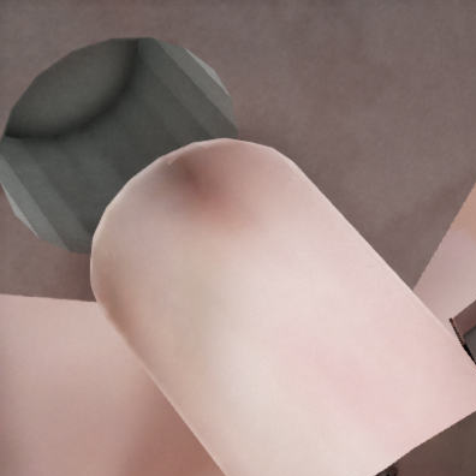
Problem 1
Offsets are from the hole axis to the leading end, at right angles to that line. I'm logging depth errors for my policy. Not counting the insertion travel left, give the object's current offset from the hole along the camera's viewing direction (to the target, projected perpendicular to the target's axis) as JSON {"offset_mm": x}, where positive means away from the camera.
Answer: {"offset_mm": 6.2}
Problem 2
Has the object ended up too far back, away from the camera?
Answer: Yes
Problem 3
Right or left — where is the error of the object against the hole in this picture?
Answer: Right
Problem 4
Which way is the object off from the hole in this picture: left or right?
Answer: right
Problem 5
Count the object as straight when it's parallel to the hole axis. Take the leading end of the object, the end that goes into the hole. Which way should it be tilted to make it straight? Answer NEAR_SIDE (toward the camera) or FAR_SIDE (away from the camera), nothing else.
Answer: FAR_SIDE
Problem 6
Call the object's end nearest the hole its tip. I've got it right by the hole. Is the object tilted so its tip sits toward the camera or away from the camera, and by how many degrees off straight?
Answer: Tip toward the camera, 8°
